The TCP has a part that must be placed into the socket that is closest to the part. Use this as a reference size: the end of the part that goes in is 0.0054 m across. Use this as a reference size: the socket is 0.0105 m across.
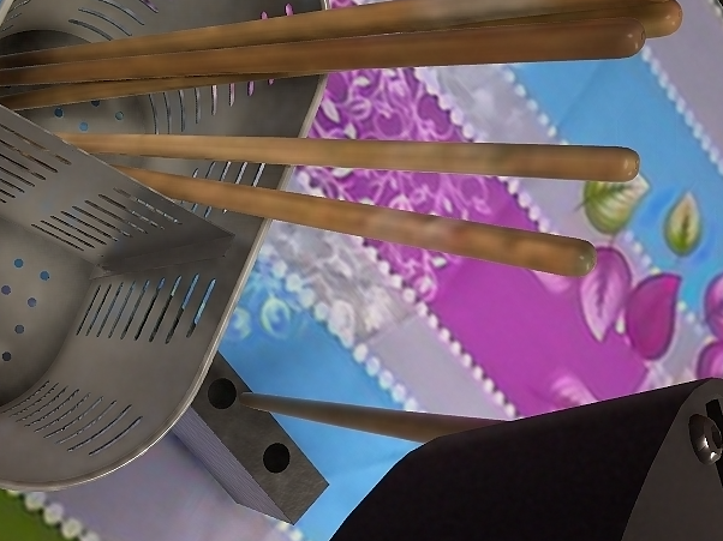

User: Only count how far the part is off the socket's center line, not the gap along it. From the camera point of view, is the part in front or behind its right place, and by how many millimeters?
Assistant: Behind, 6.9 mm
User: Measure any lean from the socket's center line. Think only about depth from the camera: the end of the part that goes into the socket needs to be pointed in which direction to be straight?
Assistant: Toward the camera
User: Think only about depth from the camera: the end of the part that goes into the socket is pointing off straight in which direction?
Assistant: Away from the camera
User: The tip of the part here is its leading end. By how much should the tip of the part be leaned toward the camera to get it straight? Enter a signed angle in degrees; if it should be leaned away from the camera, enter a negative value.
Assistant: 9°
